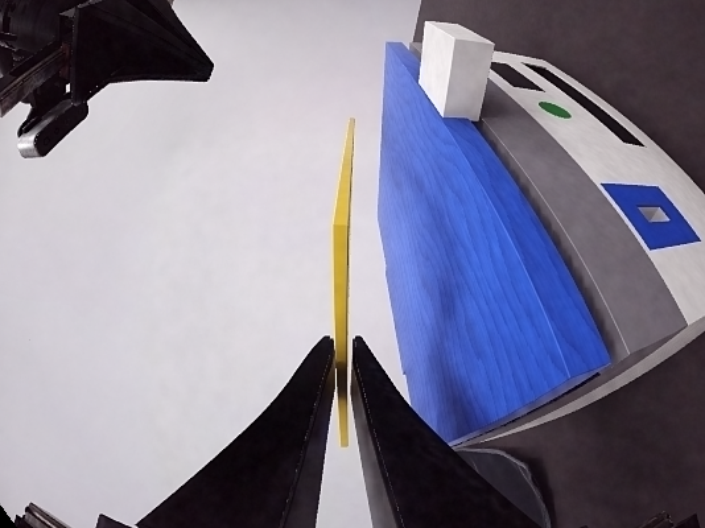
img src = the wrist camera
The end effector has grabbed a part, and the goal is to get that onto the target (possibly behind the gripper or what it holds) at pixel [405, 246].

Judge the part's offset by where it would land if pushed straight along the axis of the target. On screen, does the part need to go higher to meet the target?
Yes

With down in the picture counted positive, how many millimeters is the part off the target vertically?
1.8 mm

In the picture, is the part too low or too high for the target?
It's too low in the picture.

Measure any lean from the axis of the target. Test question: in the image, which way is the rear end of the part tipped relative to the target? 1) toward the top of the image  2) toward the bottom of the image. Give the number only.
1
